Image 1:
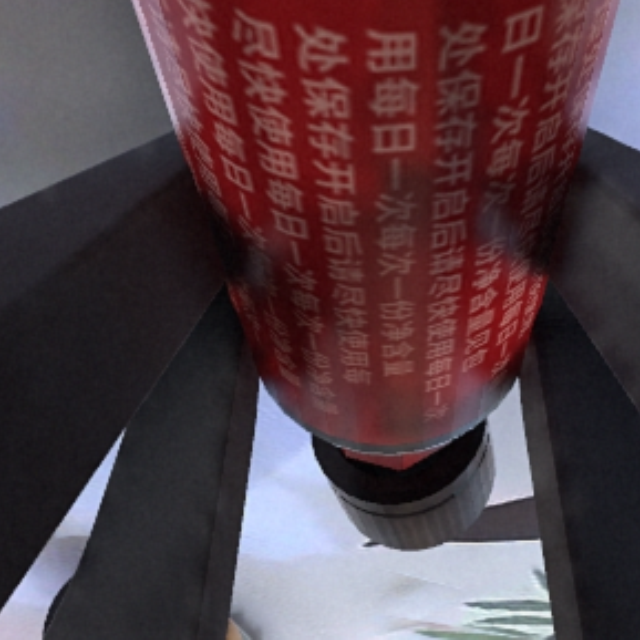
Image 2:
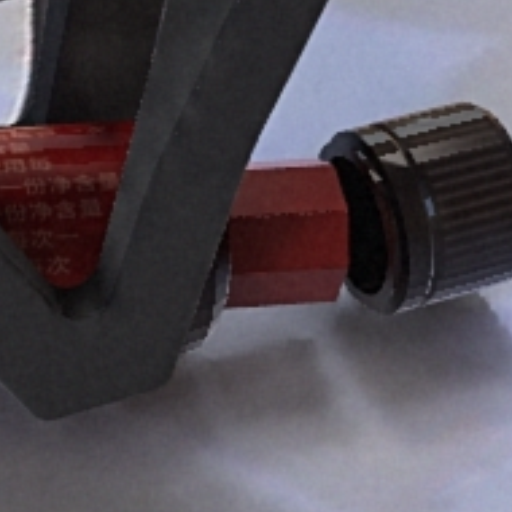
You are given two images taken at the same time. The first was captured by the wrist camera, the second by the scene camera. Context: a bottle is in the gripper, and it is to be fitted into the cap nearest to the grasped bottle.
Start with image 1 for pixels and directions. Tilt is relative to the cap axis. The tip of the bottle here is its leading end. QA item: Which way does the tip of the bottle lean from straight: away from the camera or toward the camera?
The tip leans 8° away from the camera.
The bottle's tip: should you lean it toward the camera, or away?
toward
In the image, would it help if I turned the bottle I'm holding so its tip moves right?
Yes
